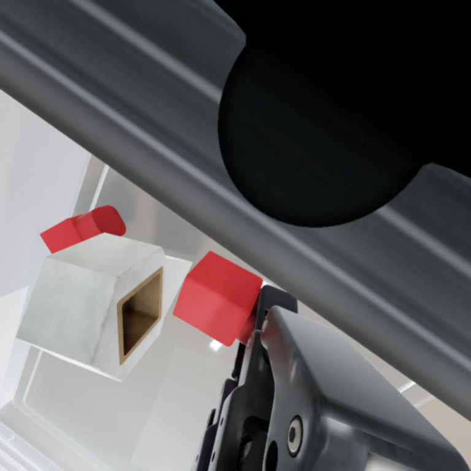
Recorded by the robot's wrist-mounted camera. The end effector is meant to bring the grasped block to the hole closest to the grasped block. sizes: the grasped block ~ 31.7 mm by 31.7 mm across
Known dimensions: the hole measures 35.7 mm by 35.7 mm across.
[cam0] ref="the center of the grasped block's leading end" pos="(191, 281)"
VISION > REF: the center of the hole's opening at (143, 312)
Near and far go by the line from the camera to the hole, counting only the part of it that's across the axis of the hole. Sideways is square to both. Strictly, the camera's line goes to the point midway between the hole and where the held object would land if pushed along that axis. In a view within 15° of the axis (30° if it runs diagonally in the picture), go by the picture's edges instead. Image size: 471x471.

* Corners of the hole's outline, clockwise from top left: (121, 304), (159, 272), (158, 317), (123, 357)
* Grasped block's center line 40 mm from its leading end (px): (250, 314)
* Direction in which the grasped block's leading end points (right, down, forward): [-0.88, -0.46, 0.12]
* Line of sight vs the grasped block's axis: 79°
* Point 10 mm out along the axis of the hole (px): (158, 316)
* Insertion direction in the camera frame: [-0.96, -0.22, 0.20]
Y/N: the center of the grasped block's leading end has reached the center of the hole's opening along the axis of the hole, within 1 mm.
No
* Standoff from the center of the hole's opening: 23.9 mm
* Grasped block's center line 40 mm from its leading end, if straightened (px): (256, 298)
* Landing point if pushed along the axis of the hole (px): (156, 271)
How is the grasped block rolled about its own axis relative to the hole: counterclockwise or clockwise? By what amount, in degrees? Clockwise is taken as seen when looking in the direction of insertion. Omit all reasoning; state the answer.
Counterclockwise, 5°
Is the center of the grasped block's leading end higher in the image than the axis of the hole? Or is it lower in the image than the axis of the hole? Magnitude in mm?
Higher, 24.9 mm
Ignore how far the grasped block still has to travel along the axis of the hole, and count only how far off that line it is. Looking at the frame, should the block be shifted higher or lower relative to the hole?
Lower
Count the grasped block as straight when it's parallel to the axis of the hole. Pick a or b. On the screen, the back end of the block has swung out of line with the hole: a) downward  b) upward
a
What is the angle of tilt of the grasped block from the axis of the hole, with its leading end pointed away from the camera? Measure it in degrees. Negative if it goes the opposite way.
-9
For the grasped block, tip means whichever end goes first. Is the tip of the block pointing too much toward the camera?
Yes
